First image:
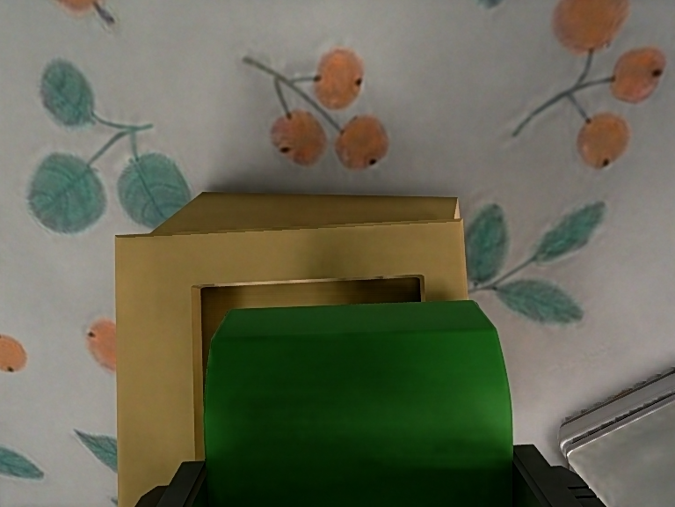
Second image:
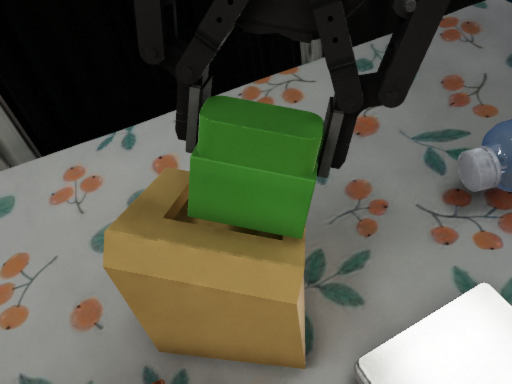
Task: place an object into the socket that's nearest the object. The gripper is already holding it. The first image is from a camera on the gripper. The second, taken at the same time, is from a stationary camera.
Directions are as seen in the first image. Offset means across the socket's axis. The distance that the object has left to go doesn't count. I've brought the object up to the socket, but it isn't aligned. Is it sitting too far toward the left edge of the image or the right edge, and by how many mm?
The right edge, 12.0 mm

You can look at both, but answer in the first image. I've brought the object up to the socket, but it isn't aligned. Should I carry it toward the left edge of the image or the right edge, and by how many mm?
The left edge, 12.0 mm

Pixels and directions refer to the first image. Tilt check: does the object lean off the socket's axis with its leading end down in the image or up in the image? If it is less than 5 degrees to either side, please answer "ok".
Up

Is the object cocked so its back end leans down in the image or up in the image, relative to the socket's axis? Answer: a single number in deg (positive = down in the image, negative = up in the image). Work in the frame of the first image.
16

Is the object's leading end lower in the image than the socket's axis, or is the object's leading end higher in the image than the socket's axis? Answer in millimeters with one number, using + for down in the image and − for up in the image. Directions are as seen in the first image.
4.3

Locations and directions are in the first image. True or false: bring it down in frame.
False

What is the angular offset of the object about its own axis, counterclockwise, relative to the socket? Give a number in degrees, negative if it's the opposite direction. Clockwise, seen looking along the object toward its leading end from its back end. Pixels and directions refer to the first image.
-1

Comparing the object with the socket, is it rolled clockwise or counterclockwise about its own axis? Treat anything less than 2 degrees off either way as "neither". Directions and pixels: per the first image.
neither
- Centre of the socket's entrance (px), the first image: (312, 399)
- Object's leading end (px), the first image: (355, 421)
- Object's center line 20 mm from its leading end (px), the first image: (357, 458)
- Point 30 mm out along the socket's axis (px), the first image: (304, 413)
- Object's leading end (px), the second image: (253, 193)
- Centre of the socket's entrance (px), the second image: (232, 206)
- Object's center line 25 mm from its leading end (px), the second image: (258, 157)
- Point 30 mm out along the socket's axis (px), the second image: (238, 159)
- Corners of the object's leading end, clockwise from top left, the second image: (213, 155), (309, 173), (301, 239), (186, 216)
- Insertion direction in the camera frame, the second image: [-0.15, 0.92, 0.35]
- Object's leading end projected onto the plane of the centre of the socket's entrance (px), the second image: (250, 213)
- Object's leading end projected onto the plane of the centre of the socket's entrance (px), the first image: (355, 415)
